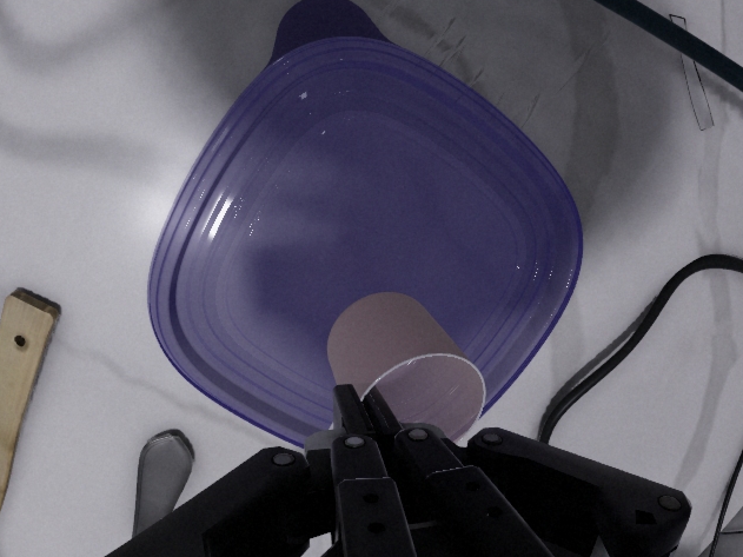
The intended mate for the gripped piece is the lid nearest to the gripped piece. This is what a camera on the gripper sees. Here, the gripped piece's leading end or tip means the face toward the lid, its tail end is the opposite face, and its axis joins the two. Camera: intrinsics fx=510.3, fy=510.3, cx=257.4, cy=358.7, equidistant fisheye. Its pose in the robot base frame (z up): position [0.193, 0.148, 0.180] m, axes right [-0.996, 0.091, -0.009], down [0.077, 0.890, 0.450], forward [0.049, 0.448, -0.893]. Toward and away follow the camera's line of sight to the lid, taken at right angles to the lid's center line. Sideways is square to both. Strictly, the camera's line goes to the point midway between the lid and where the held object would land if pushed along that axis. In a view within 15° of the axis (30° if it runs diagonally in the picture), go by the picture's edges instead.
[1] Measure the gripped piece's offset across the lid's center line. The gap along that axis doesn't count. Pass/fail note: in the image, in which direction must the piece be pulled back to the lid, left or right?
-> Right
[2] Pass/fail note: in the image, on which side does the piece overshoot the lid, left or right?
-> Left
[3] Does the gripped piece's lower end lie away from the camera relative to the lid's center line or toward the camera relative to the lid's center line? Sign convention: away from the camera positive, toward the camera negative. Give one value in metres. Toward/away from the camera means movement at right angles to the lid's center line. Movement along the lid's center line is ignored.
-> 0.0171
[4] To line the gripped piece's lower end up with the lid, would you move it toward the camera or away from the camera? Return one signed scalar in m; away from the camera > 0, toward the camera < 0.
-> -0.0171
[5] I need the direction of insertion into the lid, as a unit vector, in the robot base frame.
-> [0.00, 0.00, -1.00]
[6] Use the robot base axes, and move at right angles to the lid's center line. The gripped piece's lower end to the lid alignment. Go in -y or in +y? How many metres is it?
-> -y, 0.0207 m
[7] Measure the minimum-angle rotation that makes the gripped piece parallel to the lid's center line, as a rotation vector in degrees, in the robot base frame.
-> [8, 6, 0]
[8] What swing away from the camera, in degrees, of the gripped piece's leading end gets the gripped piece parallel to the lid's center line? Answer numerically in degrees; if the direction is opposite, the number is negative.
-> 9.6
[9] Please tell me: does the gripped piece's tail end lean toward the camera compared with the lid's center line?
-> No
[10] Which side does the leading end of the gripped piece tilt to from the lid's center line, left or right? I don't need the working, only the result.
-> Left
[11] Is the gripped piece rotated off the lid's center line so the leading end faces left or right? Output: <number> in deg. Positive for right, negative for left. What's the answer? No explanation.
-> -1.8
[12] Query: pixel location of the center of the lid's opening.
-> (383,285)
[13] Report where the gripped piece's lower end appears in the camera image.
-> (378,338)
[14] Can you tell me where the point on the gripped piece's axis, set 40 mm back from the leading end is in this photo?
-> (413,399)
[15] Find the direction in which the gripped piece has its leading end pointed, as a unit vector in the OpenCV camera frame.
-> [-0.11, -0.55, 0.83]
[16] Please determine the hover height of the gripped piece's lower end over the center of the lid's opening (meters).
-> 0.0043 m
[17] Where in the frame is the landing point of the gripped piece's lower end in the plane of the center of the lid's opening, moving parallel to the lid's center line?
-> (376,334)
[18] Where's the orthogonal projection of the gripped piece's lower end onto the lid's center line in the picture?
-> (385,289)
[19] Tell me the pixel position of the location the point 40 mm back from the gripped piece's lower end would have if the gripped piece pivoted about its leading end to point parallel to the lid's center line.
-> (402,388)
